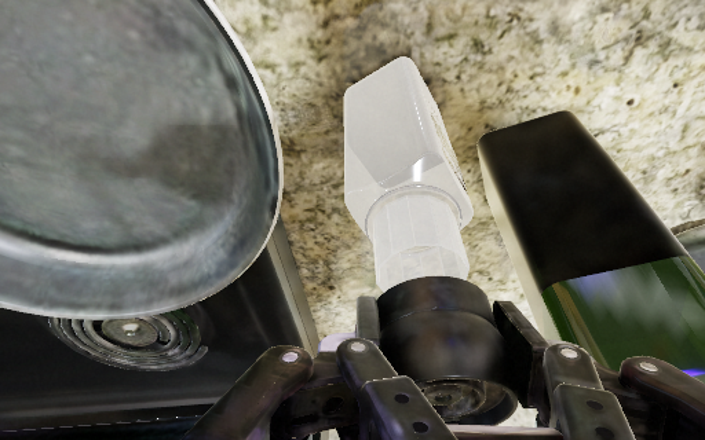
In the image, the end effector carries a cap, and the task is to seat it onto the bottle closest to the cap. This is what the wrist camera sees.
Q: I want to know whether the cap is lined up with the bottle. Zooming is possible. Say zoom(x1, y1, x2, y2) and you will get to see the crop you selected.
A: zoom(290, 140, 590, 440)
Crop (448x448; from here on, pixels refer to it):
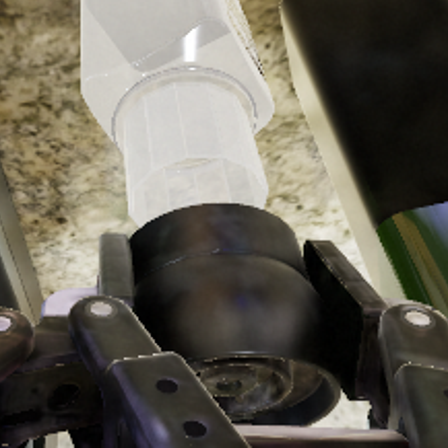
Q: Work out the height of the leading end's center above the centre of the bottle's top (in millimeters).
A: 22
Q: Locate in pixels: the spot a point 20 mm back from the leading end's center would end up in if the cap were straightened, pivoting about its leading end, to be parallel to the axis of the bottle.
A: [220, 326]
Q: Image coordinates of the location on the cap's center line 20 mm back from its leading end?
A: [219, 326]
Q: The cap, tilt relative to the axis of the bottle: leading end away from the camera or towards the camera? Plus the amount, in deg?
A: 0°
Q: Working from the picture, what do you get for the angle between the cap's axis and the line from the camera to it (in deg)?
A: 56
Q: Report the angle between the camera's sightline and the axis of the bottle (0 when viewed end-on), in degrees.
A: 51
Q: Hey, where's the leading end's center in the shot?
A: [208, 258]
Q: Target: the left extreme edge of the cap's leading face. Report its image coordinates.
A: [122, 269]
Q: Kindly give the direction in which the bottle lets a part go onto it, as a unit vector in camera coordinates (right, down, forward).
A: [-0.02, -0.67, 0.74]
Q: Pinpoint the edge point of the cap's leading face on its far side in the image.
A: [216, 304]
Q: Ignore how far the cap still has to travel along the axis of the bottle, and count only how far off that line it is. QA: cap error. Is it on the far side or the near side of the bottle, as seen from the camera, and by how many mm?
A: Near side, 2 mm
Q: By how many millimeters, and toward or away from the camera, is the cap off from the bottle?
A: 2 mm toward the camera.
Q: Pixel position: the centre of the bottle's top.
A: [197, 202]
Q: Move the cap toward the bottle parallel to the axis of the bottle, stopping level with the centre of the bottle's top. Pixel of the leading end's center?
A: [197, 197]
